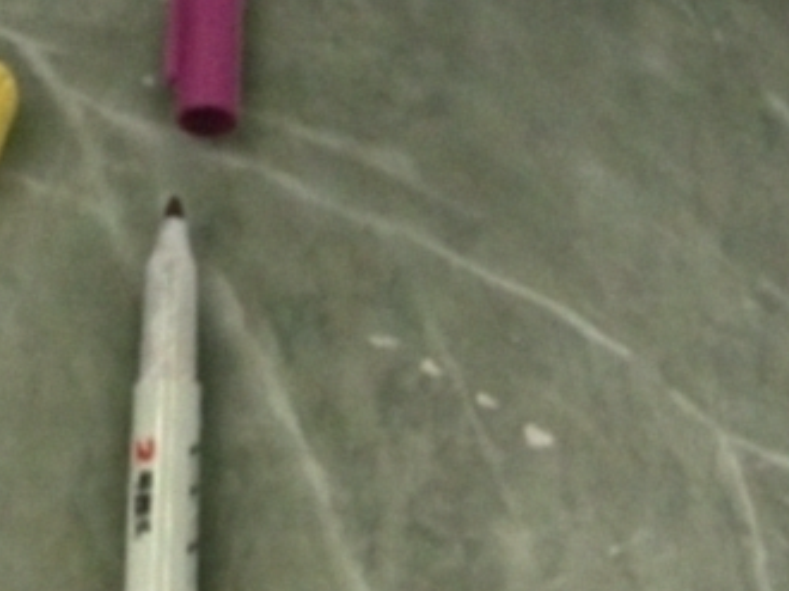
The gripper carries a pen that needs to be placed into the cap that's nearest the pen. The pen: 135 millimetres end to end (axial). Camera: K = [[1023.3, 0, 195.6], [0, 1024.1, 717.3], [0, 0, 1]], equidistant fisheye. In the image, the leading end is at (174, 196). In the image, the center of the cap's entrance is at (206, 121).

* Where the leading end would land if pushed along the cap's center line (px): (178, 115)
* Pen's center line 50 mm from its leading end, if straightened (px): (163, 478)

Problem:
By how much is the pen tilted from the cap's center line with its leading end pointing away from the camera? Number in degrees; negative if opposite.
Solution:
1

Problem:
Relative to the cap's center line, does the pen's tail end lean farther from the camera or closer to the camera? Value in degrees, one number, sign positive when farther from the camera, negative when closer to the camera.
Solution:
-1

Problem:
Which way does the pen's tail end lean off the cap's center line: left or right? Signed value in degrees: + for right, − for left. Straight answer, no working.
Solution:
0
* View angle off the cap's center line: 54°
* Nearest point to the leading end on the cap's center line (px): (204, 201)
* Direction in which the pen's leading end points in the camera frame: [0.03, -1.00, 0.06]

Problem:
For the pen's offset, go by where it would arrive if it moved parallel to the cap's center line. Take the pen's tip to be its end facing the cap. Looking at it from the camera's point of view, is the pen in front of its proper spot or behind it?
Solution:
front

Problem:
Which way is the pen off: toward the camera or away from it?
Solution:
Toward the camera, 1.6 mm.
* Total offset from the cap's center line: 5.2 mm
